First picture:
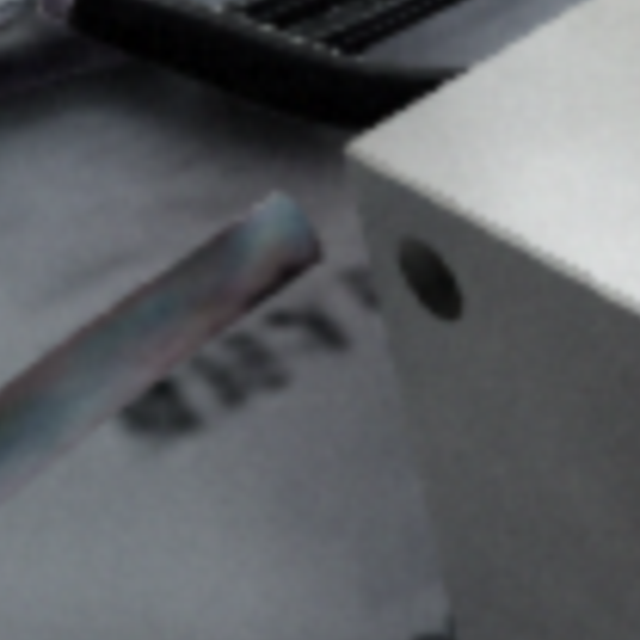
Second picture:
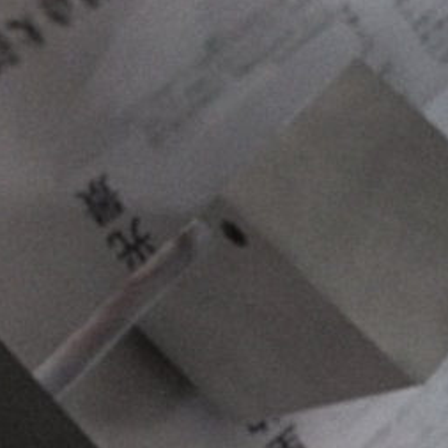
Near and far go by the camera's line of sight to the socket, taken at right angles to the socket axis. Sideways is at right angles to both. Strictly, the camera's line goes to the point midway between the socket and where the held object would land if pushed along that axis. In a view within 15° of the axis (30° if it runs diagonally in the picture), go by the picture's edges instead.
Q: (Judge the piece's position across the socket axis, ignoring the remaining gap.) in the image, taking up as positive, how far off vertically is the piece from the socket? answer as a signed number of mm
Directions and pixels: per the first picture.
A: +7 mm
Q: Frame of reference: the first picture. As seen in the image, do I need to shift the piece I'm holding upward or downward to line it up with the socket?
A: downward
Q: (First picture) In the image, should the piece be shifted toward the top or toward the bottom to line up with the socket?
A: Toward the bottom
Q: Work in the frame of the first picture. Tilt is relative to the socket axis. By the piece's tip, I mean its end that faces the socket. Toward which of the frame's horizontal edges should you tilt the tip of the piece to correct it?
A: Toward the bottom edge
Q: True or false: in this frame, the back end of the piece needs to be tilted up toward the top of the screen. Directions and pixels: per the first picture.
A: True
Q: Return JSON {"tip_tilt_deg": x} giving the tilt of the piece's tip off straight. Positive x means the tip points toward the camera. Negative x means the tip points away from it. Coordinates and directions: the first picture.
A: {"tip_tilt_deg": 3}
